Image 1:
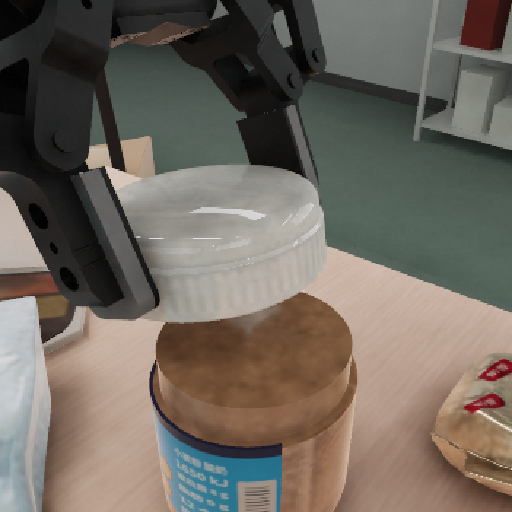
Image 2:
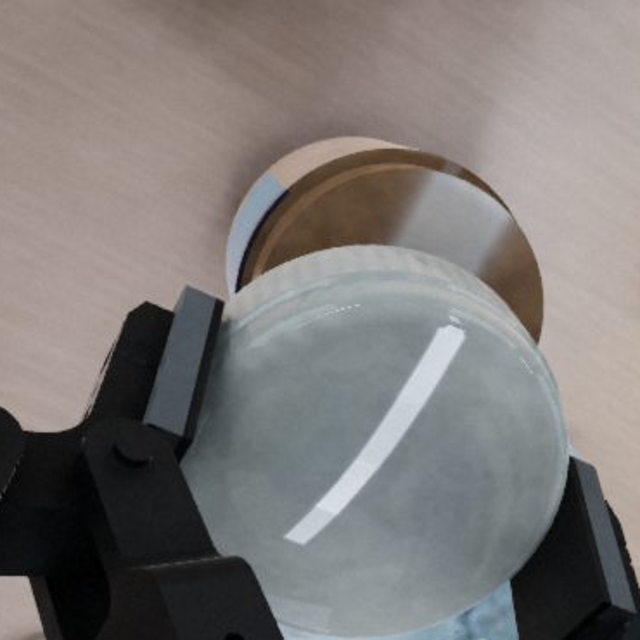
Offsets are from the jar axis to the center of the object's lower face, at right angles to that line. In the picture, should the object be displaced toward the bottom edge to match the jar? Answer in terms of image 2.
No
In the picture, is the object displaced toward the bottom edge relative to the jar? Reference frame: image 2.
Yes
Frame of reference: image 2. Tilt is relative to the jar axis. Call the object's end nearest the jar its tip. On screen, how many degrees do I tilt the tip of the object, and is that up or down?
8°, down
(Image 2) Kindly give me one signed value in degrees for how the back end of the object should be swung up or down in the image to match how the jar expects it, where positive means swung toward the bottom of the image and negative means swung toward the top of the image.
-8°
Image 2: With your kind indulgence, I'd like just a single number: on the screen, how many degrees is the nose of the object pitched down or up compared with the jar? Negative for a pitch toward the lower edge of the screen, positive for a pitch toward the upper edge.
+8°
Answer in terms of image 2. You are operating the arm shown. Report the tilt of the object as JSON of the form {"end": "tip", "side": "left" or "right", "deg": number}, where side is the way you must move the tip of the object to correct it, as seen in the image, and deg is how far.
{"end": "tip", "side": "left", "deg": 4}
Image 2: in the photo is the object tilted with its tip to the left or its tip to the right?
right
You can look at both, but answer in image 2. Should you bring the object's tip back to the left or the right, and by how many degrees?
The left, 4°
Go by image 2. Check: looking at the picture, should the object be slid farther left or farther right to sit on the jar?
Farther right
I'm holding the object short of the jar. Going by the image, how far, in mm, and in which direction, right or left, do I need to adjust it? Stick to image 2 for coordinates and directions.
12.2 mm, right
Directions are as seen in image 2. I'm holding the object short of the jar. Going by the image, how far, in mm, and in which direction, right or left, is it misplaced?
12.2 mm, left
